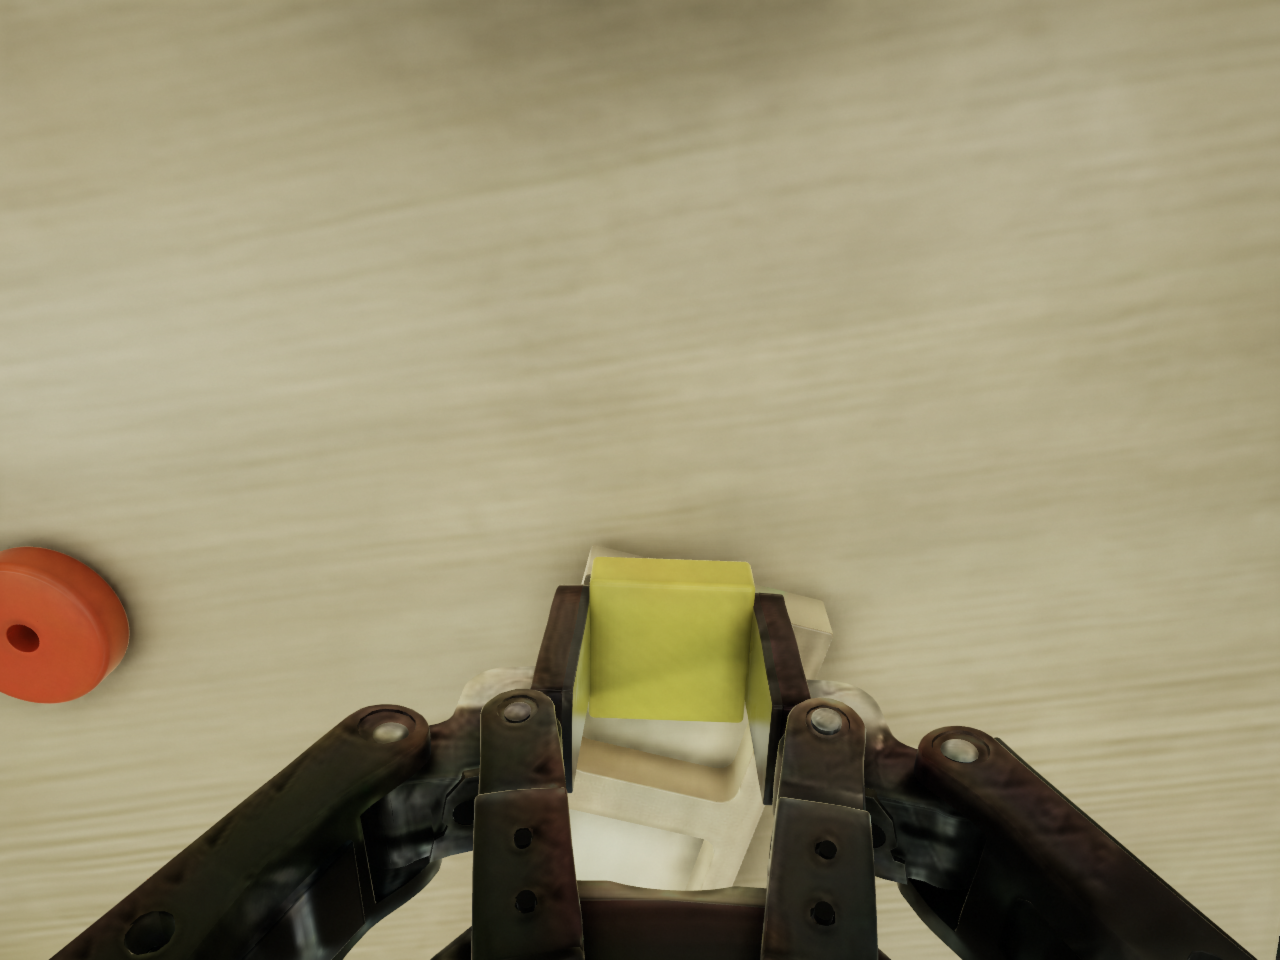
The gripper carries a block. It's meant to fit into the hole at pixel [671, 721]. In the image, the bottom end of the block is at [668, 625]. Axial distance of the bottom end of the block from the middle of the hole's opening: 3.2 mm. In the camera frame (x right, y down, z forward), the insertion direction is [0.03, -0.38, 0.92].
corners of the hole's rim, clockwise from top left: [605, 627], [785, 670], [732, 806], [565, 768]
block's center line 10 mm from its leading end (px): [669, 653]
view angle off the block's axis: 32°
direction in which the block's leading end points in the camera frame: [0.02, -0.38, 0.92]
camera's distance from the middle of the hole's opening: 19.9 cm
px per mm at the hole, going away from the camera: 3.7
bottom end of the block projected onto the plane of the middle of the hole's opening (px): [668, 617]

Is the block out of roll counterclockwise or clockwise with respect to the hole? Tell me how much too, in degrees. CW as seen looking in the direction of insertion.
13° counterclockwise

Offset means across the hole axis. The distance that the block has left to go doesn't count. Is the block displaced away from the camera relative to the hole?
No

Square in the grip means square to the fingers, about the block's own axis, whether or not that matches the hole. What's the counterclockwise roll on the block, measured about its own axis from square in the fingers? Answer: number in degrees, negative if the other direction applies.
-1

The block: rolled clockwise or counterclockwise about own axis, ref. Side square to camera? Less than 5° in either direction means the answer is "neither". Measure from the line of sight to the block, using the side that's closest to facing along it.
neither
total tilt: 1°
